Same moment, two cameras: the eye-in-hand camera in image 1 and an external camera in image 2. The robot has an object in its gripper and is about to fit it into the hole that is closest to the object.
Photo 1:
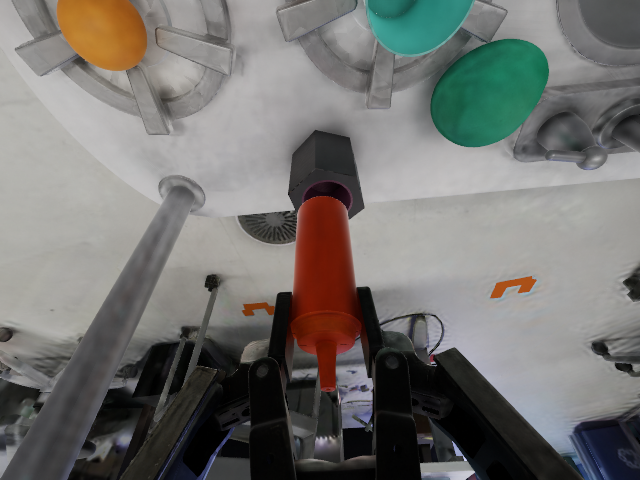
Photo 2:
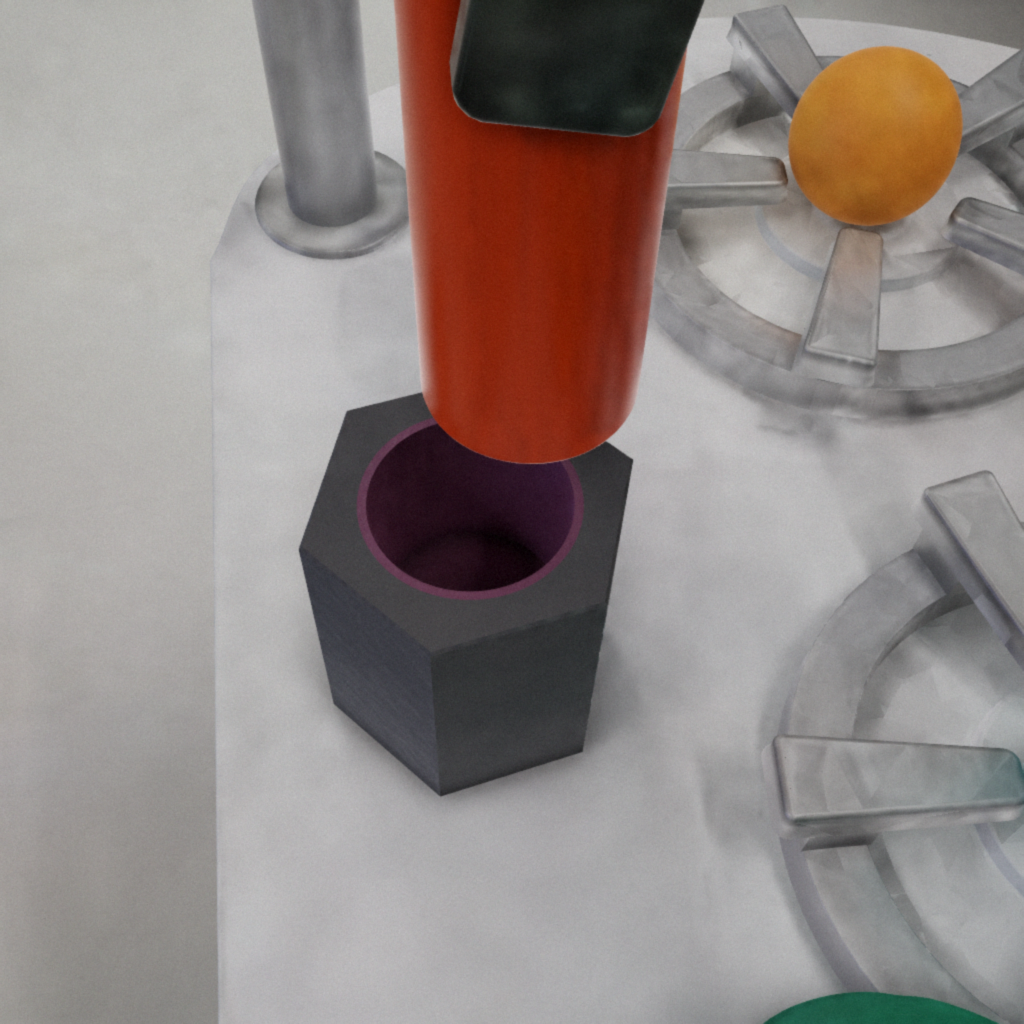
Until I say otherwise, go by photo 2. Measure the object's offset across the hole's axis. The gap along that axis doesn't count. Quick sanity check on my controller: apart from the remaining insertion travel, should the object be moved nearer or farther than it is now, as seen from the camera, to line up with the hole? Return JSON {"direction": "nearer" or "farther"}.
{"direction": "nearer"}

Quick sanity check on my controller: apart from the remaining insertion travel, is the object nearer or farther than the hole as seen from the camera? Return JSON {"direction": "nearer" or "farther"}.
{"direction": "farther"}

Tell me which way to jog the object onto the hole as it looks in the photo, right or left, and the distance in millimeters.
Left, 10 millimeters

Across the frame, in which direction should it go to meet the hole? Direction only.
left
